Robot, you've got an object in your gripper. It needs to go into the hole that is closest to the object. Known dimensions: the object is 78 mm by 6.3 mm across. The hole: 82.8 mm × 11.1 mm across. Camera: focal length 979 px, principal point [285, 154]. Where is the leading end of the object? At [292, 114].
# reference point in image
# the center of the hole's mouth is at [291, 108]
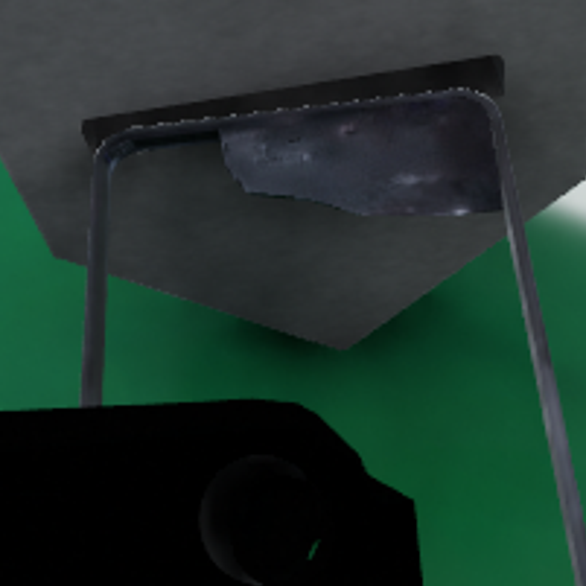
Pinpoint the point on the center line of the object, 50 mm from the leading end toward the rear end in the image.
[310, 363]
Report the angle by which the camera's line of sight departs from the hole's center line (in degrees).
43 deg
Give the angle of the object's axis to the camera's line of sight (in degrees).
57 deg
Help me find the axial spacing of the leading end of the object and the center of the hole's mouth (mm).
2 mm
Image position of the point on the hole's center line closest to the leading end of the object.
[291, 113]
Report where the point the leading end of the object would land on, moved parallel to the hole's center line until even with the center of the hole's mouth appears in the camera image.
[292, 109]
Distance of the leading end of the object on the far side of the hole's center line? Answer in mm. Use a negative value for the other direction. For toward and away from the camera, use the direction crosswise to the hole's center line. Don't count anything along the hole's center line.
0
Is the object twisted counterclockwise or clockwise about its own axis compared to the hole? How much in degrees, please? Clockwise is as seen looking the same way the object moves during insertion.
Clockwise, 1 deg
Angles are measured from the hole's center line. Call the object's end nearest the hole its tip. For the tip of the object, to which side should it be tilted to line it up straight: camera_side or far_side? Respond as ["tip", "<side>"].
["tip", "far_side"]
